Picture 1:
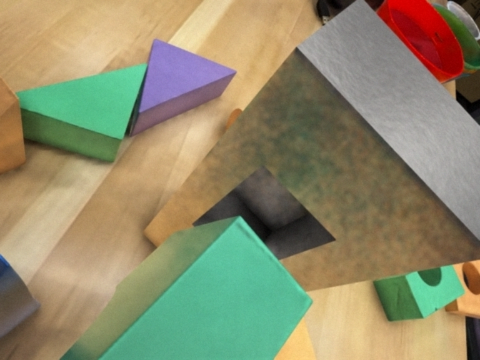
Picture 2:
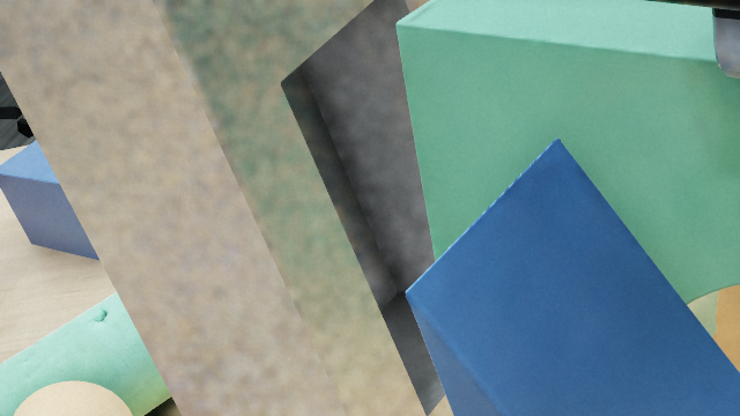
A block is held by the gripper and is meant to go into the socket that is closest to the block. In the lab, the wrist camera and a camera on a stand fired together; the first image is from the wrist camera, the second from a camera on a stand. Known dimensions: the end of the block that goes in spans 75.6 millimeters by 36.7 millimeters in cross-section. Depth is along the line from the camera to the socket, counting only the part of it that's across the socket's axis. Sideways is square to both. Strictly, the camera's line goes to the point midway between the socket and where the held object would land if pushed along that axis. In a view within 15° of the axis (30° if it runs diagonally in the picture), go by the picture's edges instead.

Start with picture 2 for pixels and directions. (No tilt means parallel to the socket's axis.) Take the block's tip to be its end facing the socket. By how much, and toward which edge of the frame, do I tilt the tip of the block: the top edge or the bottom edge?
9° toward the bottom edge
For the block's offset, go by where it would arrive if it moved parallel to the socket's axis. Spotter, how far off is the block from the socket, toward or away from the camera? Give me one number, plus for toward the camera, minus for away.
+5.8 mm
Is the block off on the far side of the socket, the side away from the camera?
No
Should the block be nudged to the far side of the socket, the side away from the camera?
Yes
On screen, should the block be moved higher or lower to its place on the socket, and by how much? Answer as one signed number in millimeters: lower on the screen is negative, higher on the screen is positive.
-6.1 mm
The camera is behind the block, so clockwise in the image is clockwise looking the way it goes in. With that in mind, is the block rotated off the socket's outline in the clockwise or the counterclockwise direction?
It's rotated off in the clockwise direction.
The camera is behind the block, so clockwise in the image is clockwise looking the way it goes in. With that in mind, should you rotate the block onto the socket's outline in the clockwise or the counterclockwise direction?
Rotate it in the counterclockwise direction.
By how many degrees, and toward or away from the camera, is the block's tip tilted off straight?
3 degrees, toward the camera.
